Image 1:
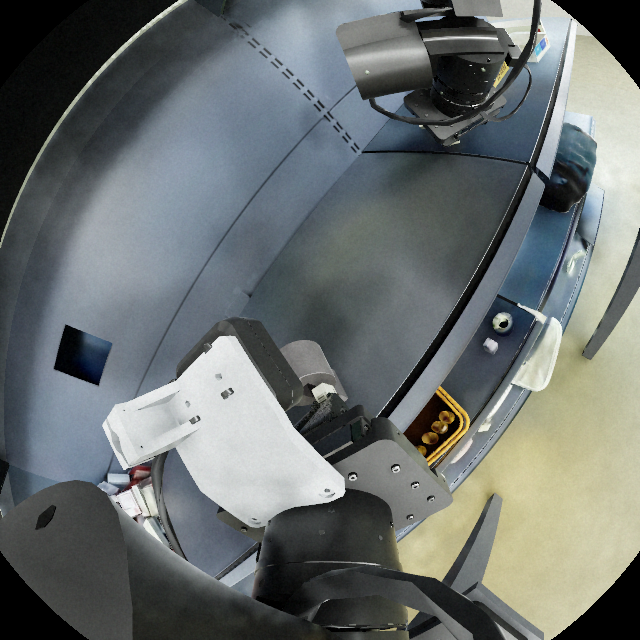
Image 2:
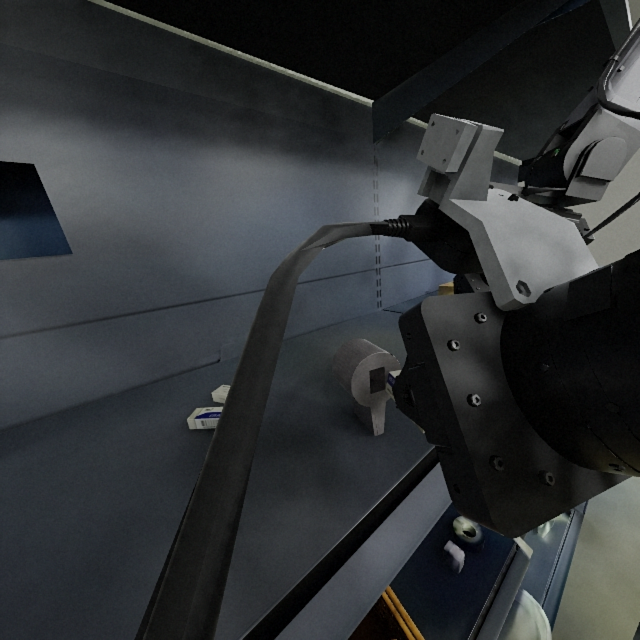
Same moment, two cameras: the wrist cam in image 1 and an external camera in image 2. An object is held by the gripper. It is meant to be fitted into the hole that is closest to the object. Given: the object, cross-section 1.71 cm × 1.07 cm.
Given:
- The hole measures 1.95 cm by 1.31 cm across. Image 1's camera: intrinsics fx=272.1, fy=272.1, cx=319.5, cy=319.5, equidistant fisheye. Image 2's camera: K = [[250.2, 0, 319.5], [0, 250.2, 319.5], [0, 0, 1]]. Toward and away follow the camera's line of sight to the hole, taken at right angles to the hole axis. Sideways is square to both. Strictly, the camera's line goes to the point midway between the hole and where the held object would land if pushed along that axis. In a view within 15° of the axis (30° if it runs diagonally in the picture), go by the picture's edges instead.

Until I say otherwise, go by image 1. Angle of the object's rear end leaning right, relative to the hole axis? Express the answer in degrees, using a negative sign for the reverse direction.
+3
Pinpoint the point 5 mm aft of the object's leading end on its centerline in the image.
[325, 393]
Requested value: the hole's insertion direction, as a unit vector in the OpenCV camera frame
[-0.34, -0.64, 0.69]
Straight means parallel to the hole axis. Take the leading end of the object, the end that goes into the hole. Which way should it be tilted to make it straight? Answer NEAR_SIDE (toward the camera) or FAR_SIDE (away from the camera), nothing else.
FAR_SIDE
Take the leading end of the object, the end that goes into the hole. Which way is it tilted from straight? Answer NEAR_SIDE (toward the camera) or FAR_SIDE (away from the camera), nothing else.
NEAR_SIDE
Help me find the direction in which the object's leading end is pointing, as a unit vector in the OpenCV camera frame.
[-0.41, -0.72, 0.56]
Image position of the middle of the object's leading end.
[322, 387]
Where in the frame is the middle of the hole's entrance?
[310, 390]
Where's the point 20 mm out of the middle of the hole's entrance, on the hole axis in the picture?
[318, 412]
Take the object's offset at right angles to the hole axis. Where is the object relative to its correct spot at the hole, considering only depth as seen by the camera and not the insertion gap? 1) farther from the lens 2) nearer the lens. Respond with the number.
2
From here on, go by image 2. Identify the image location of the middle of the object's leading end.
[392, 380]
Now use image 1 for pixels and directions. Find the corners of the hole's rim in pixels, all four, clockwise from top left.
[296, 392], [307, 383], [323, 388], [312, 397]
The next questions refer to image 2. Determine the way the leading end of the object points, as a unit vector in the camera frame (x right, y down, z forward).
[-0.33, -0.38, 0.87]
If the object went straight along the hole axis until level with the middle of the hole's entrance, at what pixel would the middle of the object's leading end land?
[389, 377]
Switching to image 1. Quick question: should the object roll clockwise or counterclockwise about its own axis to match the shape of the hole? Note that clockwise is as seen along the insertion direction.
counterclockwise
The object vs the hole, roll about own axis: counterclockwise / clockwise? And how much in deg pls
6° clockwise
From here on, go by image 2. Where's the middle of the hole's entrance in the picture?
[377, 380]
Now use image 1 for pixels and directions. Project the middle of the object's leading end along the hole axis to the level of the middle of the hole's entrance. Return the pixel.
[320, 383]
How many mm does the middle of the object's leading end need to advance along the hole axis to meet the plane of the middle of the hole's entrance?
4 mm
